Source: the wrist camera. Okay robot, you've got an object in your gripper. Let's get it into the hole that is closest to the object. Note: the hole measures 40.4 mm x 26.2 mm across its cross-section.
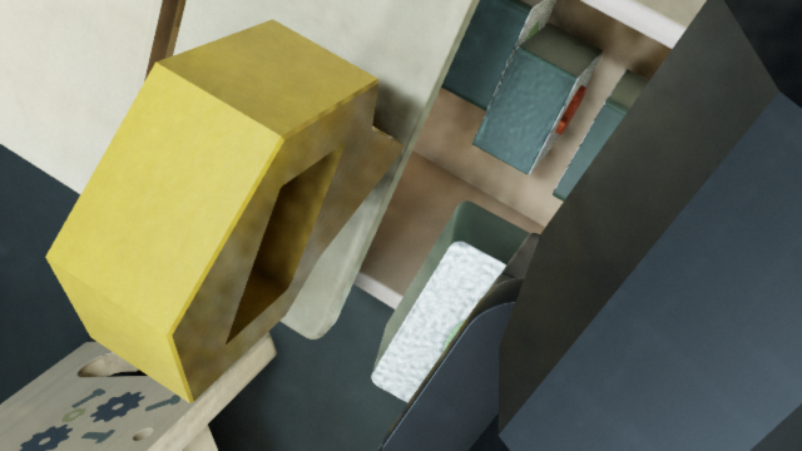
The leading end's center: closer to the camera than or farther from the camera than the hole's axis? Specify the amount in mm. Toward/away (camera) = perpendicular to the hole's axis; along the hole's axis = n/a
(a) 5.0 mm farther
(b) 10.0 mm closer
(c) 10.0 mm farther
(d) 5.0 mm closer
a

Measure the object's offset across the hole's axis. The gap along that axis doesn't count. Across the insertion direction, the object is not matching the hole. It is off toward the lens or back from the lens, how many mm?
Back from the lens, 5.0 mm.

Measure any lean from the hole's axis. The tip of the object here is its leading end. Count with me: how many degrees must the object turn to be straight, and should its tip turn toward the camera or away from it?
13 degrees, away from the camera.

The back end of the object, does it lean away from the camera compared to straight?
Yes

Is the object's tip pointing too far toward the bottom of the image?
Yes

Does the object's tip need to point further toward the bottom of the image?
No

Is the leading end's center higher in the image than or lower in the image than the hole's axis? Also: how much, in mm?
Higher, 6.1 mm

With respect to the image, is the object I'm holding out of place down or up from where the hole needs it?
up

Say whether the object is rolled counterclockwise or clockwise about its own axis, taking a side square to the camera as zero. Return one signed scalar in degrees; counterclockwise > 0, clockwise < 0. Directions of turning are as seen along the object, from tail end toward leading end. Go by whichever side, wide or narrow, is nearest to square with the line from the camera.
27

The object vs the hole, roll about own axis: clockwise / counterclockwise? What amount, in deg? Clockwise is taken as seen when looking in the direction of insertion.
Clockwise, 9°

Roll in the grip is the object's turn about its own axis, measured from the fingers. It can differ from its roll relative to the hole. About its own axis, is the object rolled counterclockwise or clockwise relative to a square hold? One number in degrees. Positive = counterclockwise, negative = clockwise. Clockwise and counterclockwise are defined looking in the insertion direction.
-9

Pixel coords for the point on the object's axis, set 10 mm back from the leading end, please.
[458, 309]

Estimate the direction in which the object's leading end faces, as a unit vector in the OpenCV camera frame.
[-0.89, -0.46, -0.07]

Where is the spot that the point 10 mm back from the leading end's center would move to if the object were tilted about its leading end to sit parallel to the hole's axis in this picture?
[457, 312]

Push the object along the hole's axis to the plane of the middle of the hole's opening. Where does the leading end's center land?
[306, 221]
